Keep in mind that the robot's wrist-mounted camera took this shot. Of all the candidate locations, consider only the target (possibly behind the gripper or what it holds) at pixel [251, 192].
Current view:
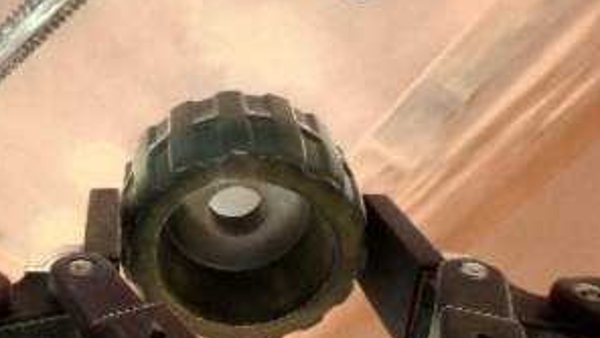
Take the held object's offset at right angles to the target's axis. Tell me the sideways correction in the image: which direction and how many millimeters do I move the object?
Right, 4.7 mm
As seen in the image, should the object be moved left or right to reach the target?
Right
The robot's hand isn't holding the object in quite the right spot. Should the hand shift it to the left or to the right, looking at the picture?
It should shift it to the right.
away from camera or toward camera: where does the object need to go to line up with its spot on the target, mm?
away from camera, 1.7 mm
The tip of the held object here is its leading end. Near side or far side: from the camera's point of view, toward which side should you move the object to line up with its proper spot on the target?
Far side
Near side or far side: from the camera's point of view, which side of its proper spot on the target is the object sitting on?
Near side
